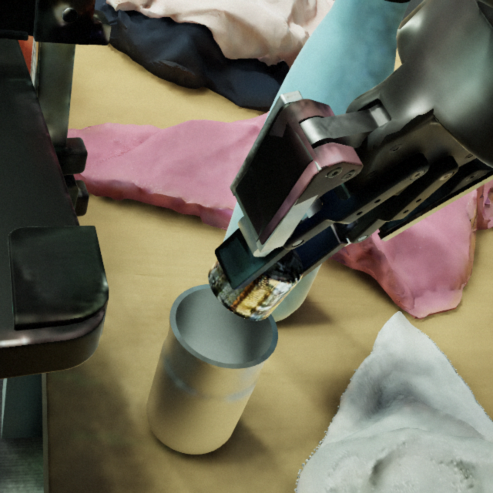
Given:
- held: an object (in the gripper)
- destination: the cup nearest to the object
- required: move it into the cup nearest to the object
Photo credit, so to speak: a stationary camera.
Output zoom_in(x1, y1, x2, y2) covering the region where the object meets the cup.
zoom_in(150, 230, 330, 410)
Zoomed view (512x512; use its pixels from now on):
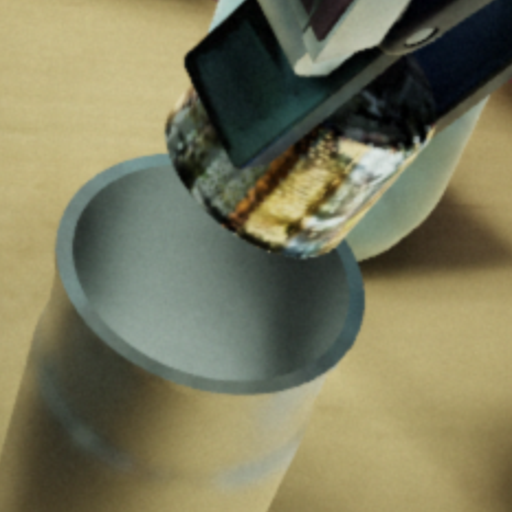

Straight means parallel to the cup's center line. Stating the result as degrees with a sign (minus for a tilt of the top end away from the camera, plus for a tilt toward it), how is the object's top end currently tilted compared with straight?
-6.0°

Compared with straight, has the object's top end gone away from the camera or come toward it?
Away
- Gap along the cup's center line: 2.3 cm
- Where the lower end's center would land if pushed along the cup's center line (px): (223, 260)

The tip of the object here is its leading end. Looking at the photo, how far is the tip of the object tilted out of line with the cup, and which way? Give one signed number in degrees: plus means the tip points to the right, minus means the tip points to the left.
-14.8°
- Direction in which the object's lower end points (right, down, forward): [-0.52, 0.67, 0.53]
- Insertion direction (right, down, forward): [-0.27, 0.73, 0.63]
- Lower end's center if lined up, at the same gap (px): (244, 182)

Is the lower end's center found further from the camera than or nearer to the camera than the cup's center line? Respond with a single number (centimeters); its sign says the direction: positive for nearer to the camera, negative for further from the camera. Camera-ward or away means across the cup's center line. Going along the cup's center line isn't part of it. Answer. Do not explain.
-0.3

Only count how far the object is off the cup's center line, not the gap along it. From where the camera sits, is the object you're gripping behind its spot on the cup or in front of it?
Behind
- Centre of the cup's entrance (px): (212, 269)
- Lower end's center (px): (256, 174)
